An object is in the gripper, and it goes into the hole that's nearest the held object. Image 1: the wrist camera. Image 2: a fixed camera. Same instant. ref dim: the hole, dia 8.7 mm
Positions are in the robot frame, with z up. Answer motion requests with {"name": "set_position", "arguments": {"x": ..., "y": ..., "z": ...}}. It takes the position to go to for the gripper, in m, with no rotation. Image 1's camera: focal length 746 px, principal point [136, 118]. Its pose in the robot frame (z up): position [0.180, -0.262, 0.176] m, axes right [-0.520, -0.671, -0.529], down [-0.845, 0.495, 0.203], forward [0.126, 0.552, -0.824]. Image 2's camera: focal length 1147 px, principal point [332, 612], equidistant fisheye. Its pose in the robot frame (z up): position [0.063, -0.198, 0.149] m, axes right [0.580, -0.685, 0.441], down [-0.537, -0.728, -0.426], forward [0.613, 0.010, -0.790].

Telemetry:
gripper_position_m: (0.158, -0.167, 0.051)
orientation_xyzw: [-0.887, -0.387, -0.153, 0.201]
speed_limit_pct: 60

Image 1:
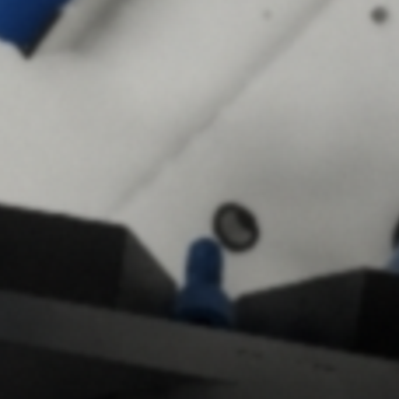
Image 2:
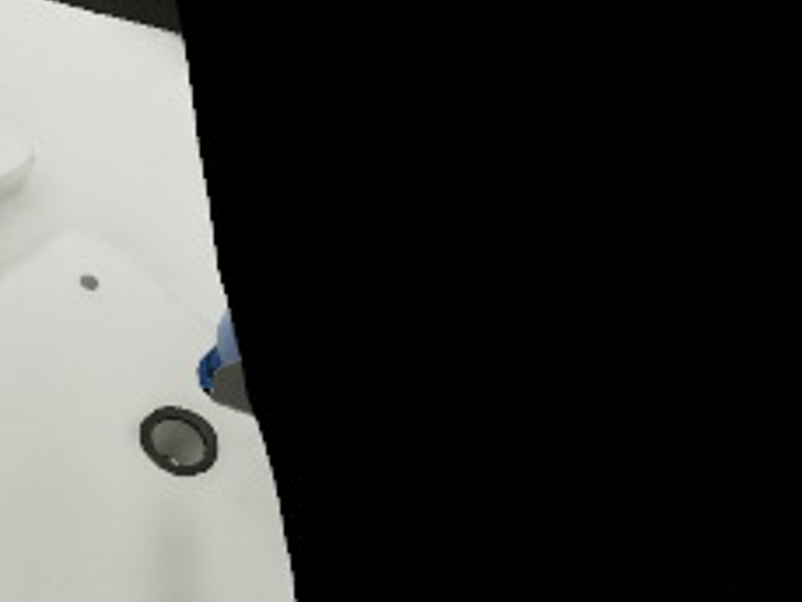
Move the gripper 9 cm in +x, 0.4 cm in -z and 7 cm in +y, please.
{"name": "set_position", "arguments": {"x": 0.248, "y": -0.097, "z": 0.047}}
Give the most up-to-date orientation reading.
[-0.887, -0.387, -0.153, 0.201]
